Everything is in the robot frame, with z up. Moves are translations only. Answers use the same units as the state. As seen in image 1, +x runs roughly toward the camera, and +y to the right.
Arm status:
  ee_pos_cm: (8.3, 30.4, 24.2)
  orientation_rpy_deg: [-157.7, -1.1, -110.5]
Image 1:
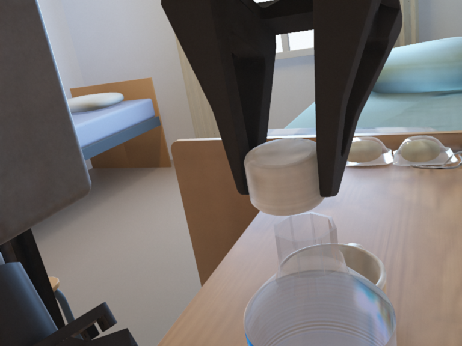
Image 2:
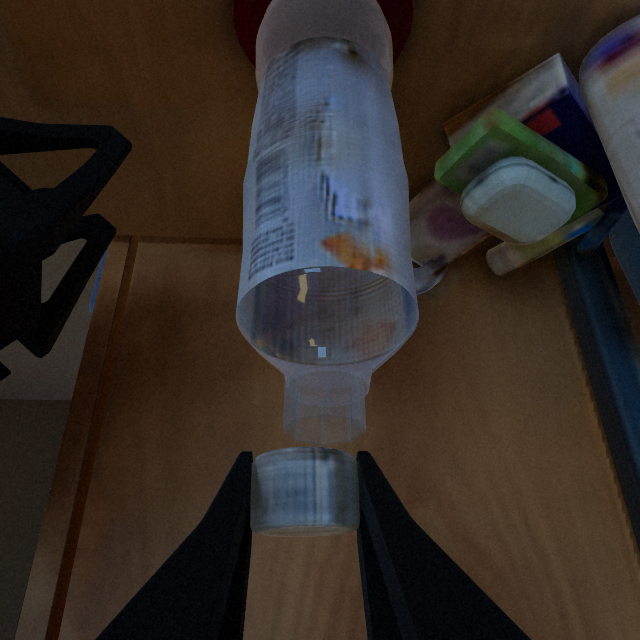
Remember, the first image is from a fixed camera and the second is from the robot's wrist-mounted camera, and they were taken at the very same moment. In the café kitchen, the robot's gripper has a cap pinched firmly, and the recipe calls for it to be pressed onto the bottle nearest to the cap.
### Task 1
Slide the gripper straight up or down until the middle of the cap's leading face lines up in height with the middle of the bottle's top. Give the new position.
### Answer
(8.3, 30.4, 23.2)
